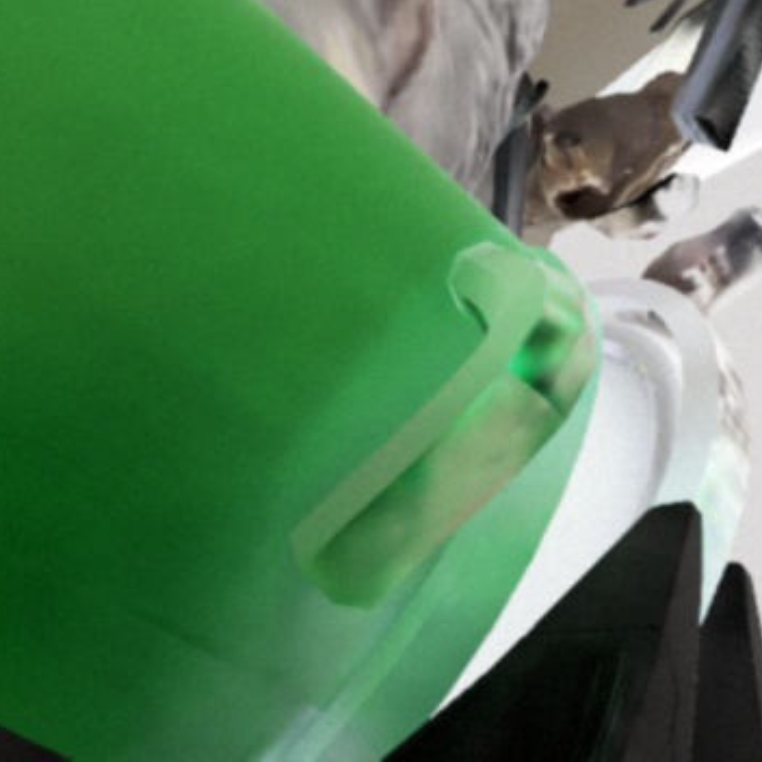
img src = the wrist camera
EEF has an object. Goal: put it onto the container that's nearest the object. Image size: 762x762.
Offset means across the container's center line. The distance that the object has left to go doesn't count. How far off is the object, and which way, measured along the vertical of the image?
11.6 mm toward the top
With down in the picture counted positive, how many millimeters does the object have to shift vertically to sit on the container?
11.6 mm
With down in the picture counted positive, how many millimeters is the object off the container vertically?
-11.6 mm
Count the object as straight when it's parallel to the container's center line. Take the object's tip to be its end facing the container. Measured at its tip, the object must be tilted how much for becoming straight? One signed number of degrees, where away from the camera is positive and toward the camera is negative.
+2°
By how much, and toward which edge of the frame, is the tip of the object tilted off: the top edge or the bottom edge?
6° toward the top edge
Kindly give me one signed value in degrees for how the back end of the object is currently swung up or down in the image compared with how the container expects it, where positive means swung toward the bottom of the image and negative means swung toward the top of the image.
+6°
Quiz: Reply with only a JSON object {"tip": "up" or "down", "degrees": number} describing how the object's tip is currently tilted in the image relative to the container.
{"tip": "up", "degrees": 6}
